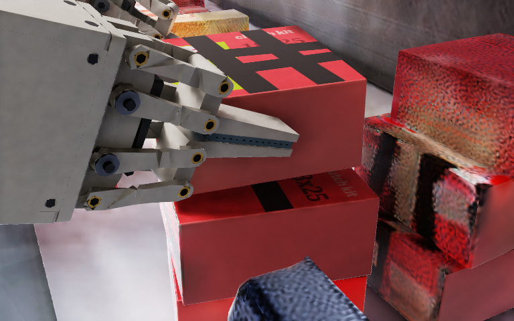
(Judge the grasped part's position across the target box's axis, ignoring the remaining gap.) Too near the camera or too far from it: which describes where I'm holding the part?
Too far from it.
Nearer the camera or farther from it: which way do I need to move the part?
Nearer the camera.
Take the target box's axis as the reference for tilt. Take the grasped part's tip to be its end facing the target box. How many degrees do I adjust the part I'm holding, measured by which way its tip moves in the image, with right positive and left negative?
-2°
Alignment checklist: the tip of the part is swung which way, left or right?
right
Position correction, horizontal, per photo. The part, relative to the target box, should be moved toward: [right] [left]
Right
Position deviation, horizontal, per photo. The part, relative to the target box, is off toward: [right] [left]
Left
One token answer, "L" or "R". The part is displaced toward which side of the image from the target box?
L
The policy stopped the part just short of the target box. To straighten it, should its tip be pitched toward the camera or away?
Its tip should be pitched toward the camera.
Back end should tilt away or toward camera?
away
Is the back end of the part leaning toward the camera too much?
Yes
